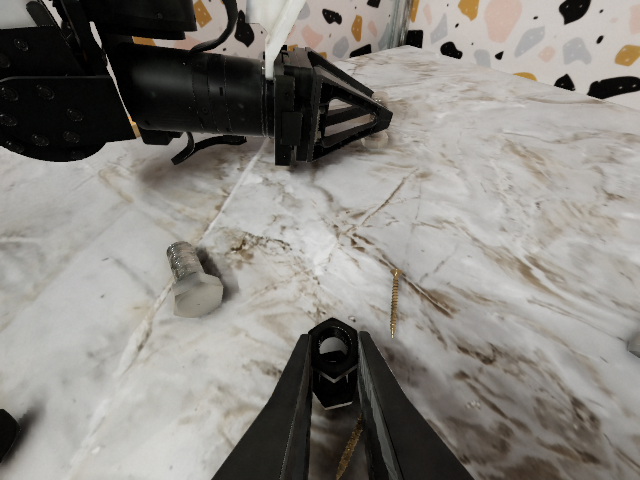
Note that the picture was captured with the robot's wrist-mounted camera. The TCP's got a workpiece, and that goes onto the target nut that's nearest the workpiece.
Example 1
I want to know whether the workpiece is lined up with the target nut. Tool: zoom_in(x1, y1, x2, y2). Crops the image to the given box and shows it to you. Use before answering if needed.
zoom_in(240, 290, 390, 440)
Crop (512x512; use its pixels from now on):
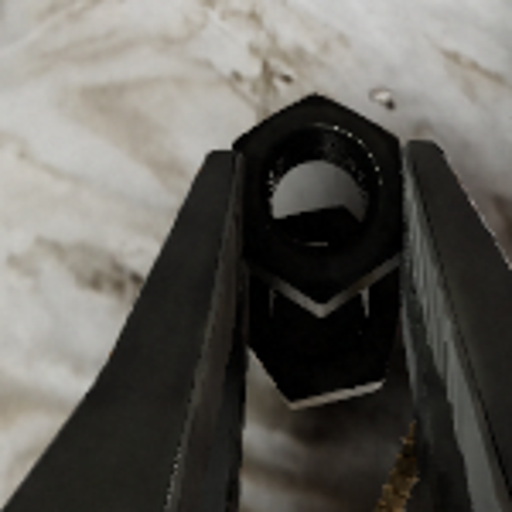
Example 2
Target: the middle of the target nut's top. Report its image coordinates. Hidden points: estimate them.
(318, 296)
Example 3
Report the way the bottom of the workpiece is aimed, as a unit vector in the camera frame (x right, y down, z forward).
[0.05, 0.61, 0.79]
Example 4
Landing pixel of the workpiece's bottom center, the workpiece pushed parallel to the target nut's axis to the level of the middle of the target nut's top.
(318, 222)
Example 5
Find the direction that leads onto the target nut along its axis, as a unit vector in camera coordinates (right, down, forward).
[0.04, 0.63, 0.77]
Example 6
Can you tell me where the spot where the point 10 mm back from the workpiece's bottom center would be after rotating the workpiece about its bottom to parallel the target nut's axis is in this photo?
(318, 189)
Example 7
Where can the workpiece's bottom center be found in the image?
(318, 212)
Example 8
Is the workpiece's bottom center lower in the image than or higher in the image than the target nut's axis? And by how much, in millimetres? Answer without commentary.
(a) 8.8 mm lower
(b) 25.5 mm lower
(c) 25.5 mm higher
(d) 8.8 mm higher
d
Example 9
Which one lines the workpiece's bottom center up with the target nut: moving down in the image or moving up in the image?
Down
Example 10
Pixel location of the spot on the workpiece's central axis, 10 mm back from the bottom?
(317, 192)
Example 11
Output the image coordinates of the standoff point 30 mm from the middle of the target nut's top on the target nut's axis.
(318, 239)
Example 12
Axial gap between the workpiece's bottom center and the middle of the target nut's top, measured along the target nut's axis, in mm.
Can't tell exactly from nearly end-on: probably 3 to 16 mm. A look from the side would settle it.
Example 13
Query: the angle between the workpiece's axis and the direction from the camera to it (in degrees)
12°
